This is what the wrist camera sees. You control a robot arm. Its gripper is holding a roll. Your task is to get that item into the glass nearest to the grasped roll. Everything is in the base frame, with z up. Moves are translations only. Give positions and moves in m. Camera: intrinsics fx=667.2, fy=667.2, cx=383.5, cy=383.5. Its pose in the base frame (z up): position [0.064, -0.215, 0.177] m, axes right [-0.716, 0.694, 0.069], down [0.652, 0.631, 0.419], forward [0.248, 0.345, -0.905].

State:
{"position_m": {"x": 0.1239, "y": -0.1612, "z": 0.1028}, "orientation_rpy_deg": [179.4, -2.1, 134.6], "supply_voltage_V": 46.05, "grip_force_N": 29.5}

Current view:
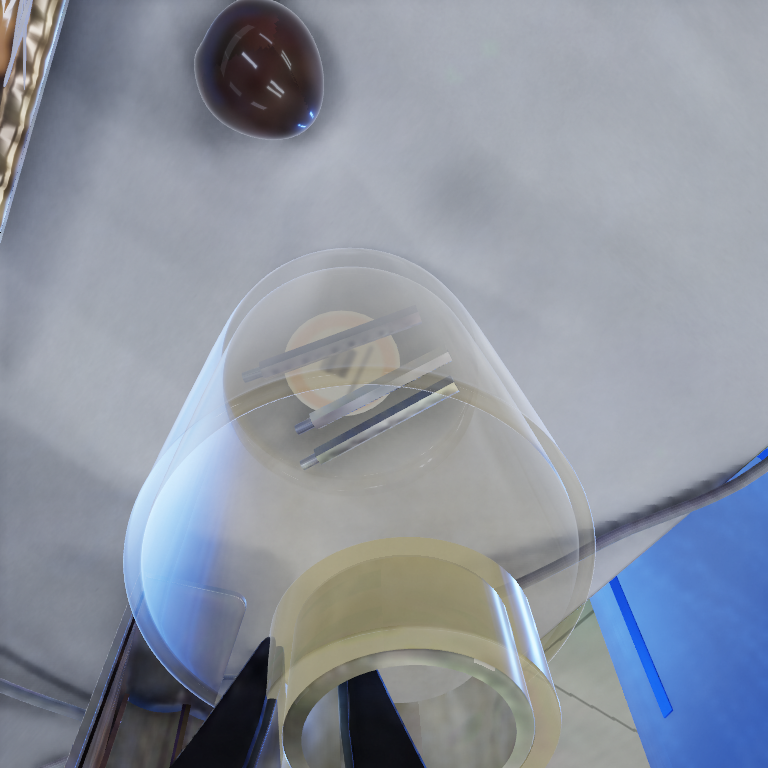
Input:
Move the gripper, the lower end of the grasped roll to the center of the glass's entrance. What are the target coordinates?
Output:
{"x": 0.1258, "y": -0.1669, "z": 0.0923}
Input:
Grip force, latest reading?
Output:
29.5 N
